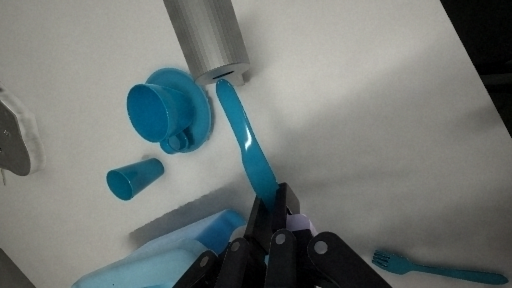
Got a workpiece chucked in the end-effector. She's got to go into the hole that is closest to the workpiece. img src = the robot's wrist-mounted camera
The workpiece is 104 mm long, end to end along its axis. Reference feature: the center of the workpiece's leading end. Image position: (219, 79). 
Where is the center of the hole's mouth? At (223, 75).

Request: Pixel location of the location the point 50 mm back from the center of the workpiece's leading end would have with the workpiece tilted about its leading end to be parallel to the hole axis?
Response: (245, 154)
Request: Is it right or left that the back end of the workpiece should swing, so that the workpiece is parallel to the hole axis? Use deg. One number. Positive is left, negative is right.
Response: 5
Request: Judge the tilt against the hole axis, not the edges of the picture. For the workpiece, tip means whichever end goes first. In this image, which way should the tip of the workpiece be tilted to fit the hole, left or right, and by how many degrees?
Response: Right, 5 degrees
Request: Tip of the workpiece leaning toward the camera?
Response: No
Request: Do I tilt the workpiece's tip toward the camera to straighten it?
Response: Yes.
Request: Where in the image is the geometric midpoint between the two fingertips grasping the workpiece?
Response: (278, 196)
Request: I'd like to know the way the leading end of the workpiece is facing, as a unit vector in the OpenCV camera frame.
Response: [-0.40, -0.91, -0.11]
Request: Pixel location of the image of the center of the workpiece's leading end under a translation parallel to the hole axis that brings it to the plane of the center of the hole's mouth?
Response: (218, 76)
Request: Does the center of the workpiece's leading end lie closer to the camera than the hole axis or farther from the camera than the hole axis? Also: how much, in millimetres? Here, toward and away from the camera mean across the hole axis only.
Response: Hard to tell from this view: probably between 5 mm closer and 7 mm farther. A closer look or another angle would help.
